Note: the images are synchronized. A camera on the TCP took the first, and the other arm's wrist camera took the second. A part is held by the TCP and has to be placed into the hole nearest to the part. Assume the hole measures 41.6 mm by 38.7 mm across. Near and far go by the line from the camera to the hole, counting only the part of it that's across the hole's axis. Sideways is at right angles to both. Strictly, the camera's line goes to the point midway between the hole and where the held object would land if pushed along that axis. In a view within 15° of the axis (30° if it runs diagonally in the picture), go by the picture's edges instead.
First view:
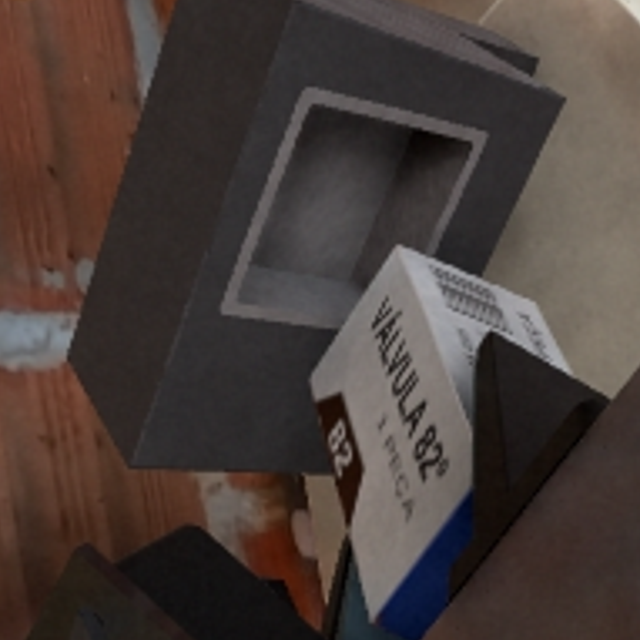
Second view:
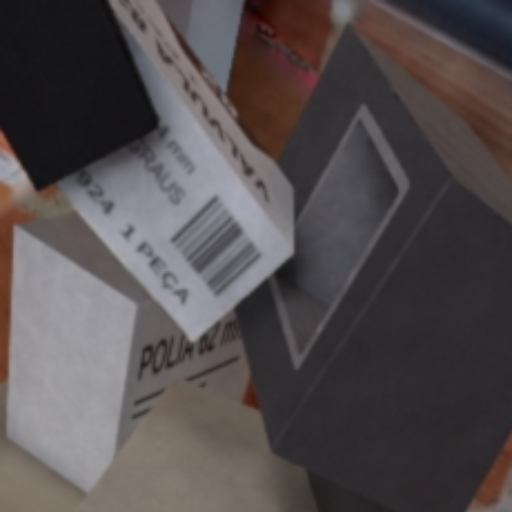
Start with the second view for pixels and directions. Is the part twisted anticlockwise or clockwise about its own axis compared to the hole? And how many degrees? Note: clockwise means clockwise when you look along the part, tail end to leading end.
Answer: 6° clockwise
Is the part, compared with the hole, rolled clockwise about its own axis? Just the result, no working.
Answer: yes
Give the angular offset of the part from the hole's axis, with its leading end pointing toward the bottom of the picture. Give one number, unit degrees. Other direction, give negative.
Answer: 20
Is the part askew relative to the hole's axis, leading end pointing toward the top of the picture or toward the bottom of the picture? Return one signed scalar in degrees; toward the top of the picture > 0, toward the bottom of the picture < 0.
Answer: -20
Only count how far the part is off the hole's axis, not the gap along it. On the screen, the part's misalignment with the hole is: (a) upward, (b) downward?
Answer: (b) downward
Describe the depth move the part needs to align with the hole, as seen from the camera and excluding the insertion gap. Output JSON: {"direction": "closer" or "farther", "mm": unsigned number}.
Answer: {"direction": "closer", "mm": 24.6}
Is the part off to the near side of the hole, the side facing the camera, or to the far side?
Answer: far
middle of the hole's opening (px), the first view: (356, 221)
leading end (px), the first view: (421, 340)
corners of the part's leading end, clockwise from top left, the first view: (399, 235), (537, 302), (441, 432), (306, 379)
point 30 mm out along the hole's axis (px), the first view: (438, 295)
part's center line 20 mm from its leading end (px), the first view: (441, 396)
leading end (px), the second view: (243, 266)
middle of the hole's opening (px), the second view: (329, 237)
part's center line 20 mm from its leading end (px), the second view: (190, 198)
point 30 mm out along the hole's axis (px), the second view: (219, 164)
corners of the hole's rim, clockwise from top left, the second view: (359, 117), (403, 192), (299, 356), (272, 272)
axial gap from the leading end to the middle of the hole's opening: 7.9 mm
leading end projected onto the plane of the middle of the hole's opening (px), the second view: (268, 281)
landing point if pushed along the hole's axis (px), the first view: (402, 322)
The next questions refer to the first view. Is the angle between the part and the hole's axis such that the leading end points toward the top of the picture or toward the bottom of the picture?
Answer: up
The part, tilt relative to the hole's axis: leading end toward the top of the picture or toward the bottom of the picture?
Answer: up
